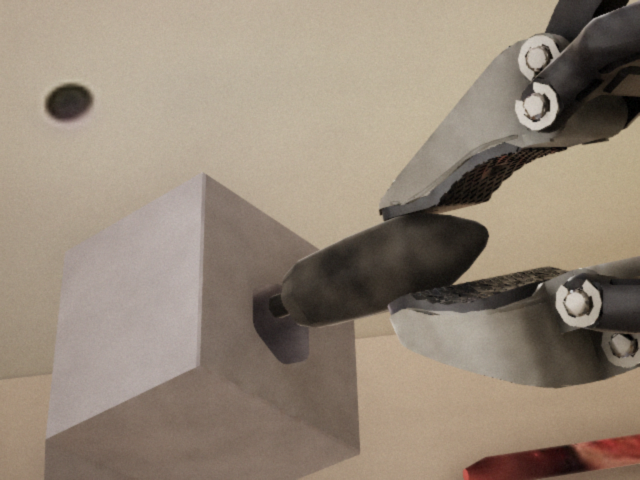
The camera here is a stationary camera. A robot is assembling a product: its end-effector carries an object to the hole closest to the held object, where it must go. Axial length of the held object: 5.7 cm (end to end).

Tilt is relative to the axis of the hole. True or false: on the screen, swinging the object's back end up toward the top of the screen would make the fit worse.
False
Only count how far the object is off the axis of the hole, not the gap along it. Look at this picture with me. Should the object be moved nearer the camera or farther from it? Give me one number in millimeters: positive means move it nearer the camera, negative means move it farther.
-5.9 mm
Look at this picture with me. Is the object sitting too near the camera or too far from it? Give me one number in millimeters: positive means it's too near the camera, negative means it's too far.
+5.9 mm
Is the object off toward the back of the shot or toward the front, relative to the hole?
Toward the front
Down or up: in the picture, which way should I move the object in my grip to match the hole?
down
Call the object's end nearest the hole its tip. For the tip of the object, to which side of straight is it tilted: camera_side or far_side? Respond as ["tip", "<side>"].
["tip", "far_side"]
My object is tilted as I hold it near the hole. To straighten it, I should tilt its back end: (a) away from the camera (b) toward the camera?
a
